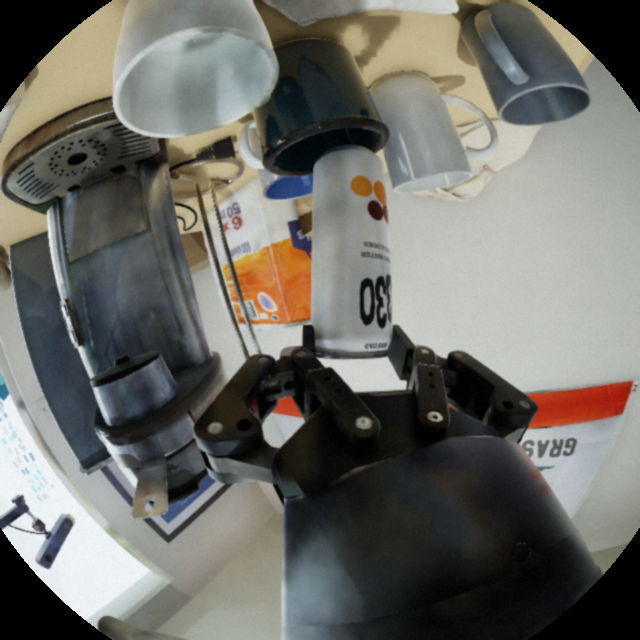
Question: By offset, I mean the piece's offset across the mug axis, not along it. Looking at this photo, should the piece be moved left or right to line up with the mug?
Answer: It should be moved left.
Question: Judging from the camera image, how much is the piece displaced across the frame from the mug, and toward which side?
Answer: 14 mm toward the right
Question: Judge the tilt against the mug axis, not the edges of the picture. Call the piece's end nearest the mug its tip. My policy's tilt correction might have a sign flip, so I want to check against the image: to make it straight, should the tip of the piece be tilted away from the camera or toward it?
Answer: The tip should be tilted toward the camera.
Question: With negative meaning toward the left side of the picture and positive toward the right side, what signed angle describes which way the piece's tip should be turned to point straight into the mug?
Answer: -11°
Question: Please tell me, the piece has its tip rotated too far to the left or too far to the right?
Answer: Too far to the right.
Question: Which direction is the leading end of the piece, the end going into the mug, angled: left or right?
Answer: right
